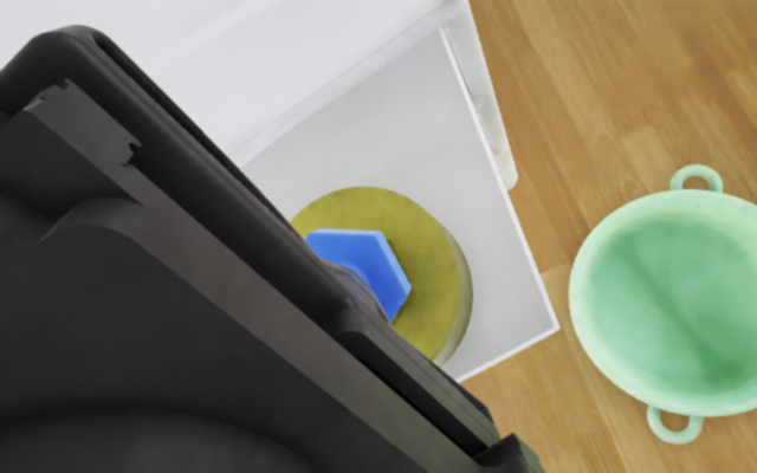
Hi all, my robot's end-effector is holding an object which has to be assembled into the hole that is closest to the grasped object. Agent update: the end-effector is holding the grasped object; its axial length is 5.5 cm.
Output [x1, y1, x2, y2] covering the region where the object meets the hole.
[270, 173, 570, 473]
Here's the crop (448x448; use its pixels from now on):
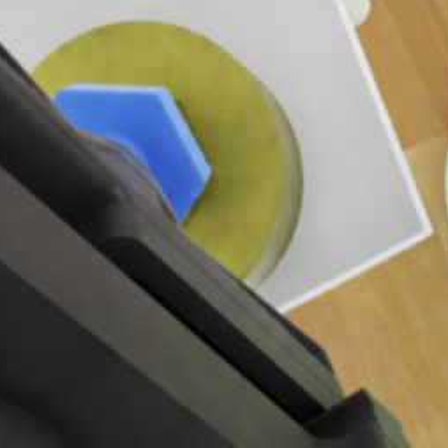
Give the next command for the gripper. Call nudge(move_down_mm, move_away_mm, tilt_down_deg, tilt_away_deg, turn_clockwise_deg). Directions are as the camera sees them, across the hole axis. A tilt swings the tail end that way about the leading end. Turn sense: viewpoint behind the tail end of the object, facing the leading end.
nudge(1.4, 5.9, -14, 13, 0)
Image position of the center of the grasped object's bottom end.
[118, 165]
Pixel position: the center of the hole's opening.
[125, 172]
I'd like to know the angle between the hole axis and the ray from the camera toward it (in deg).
23
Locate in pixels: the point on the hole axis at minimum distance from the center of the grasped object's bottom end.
[97, 166]
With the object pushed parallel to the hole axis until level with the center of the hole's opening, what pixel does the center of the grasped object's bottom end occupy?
[145, 171]
